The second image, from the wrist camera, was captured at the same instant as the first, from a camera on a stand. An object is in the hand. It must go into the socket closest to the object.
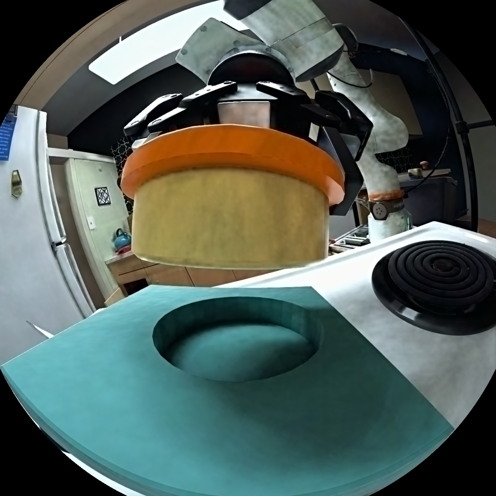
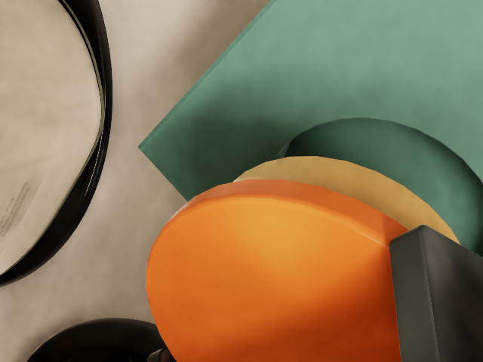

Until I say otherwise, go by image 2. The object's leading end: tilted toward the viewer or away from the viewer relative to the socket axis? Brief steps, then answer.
If it were straight, the object would be seen about 41° from end-on
It's seen about 44° from end-on
Its rear end leans 44 - 41 = 3° away from the viewer, so its leading end points toward the viewer
Answer: toward
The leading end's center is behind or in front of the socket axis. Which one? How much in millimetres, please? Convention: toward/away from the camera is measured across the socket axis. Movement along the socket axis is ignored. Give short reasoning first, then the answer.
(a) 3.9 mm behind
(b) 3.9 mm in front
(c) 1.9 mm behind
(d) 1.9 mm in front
Image 2: leading end at (332, 270), socket at (369, 229)
Image 1: leading end at (229, 256), socket at (238, 323)
Let g be the gap along the axis, d the offset away from image 2's camera, and s the offset to the right in image 2
s ≈ -3.4 mm
In image 2 it looks 13.6 mm out along the axis: 0.58 g + 0.82 d + 0.01 s = 13.6
In image 1 it looks 23.8 mm out along the axis: 0.89 g + 0.15 d + 0.42 s = 23.8
Solving: g = 29.0 mm, d = -3.9 mm
Answer: b
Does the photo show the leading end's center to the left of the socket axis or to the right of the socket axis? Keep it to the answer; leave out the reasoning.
left
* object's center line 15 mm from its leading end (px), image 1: (231, 215)
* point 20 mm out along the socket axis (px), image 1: (236, 277)
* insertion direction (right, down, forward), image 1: [0.01, 1.00, 0.07]
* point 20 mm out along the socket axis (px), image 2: (349, 267)
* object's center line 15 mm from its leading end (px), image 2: (312, 310)
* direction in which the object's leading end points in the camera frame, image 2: [0.44, -0.50, 0.75]
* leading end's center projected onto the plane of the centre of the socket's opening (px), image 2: (363, 214)
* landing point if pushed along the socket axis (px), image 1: (232, 328)
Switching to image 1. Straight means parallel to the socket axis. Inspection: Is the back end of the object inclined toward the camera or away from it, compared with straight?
The back end is inclined 2° away from the camera.
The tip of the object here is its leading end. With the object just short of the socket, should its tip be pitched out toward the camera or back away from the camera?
Back away from the camera
